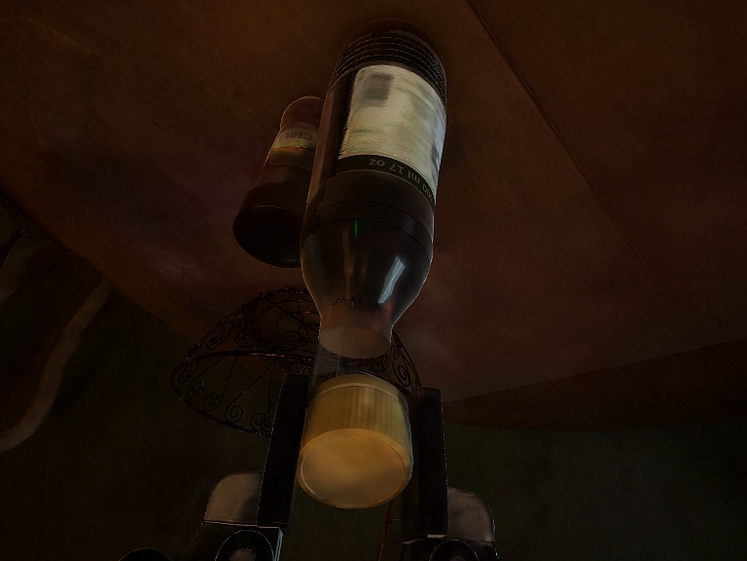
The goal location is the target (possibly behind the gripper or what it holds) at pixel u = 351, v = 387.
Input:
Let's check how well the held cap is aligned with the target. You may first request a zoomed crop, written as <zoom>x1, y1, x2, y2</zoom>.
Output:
<zoom>280, 350, 460, 530</zoom>
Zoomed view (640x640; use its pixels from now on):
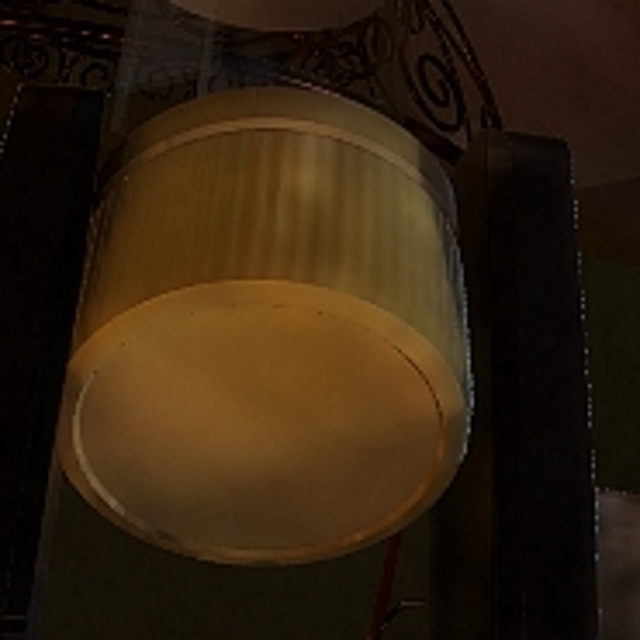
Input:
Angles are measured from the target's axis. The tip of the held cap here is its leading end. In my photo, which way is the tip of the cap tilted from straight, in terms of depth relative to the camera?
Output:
Away from the camera
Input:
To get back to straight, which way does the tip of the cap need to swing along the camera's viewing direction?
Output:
Toward the camera
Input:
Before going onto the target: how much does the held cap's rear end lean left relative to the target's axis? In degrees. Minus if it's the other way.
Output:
-2
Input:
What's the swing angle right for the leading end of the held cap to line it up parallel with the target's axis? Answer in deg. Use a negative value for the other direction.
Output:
+2
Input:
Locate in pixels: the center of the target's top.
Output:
(254, 132)
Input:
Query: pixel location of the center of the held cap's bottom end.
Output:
(272, 236)
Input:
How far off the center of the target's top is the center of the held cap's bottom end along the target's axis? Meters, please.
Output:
0.0091 m
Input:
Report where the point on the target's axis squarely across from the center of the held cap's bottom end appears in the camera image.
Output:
(242, 232)
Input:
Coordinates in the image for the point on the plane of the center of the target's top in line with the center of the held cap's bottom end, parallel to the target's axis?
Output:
(283, 136)
